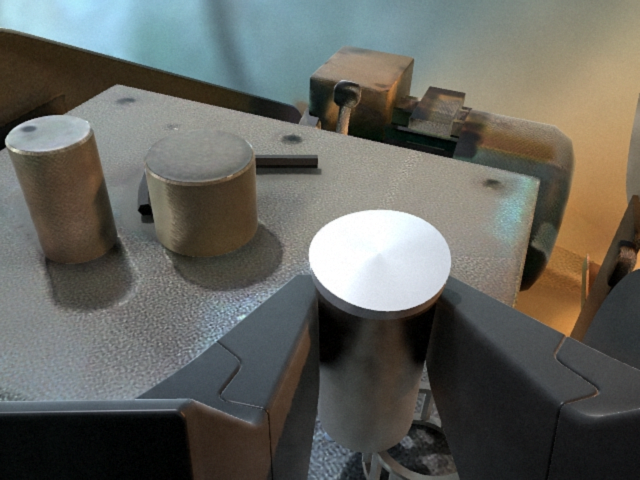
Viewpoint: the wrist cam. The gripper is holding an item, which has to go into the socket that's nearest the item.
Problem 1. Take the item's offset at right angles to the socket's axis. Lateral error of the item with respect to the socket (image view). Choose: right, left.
Left
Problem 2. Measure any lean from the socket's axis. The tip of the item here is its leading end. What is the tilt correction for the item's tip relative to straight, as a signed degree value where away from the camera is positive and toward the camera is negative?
-6.1°
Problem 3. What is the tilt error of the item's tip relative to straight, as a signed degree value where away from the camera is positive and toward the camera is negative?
+6.1°
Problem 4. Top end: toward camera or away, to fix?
away
